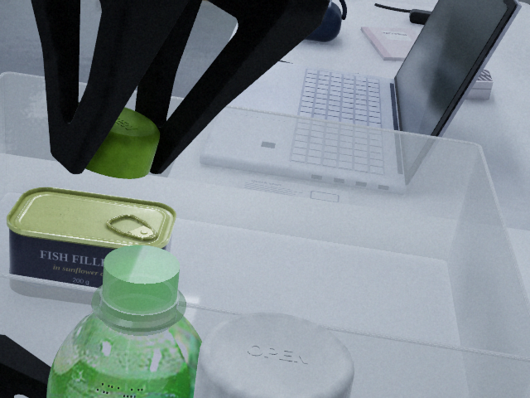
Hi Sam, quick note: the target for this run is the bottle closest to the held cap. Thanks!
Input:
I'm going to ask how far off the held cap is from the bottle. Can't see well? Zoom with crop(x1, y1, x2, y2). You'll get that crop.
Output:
crop(0, 60, 280, 340)
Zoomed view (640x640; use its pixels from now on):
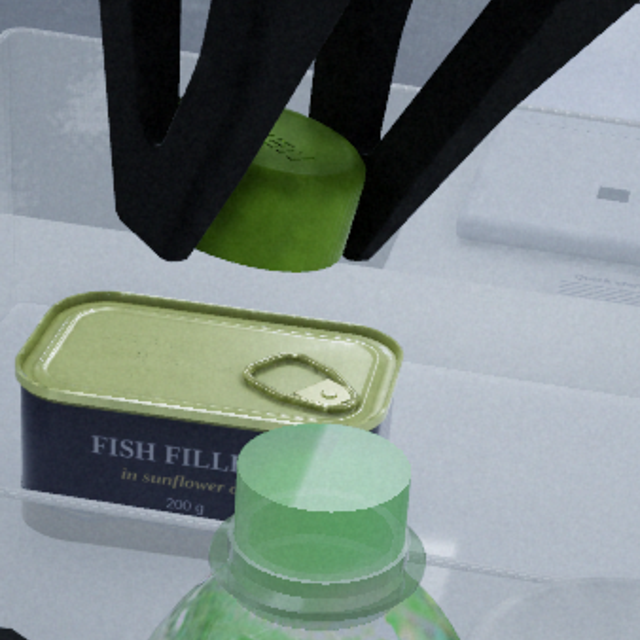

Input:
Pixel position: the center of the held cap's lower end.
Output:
(240, 221)

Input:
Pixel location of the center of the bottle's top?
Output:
(325, 465)

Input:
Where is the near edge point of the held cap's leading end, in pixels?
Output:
(235, 263)

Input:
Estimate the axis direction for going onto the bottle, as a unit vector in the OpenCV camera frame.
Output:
[-0.12, 0.89, 0.43]

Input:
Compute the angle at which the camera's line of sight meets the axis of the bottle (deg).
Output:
60°

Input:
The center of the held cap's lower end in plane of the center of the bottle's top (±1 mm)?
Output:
No

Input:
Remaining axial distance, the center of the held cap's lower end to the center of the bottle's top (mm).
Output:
35.8 mm

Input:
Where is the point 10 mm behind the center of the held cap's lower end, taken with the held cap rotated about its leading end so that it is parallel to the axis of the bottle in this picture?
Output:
(244, 156)

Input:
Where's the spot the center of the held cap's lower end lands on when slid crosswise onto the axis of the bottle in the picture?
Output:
(342, 245)

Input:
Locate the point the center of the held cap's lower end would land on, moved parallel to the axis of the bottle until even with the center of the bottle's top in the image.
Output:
(228, 440)

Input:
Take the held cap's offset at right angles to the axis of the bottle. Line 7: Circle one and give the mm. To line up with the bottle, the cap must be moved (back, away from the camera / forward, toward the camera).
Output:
Forward, toward the camera, 5.8 mm

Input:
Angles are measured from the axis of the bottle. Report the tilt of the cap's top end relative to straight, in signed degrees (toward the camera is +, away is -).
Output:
-2°

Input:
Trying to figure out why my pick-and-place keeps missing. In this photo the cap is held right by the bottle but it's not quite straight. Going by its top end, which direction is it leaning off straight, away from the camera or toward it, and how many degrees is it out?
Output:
Away from the camera, 2°

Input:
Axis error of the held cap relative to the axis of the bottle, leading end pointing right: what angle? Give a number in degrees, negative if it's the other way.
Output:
-13
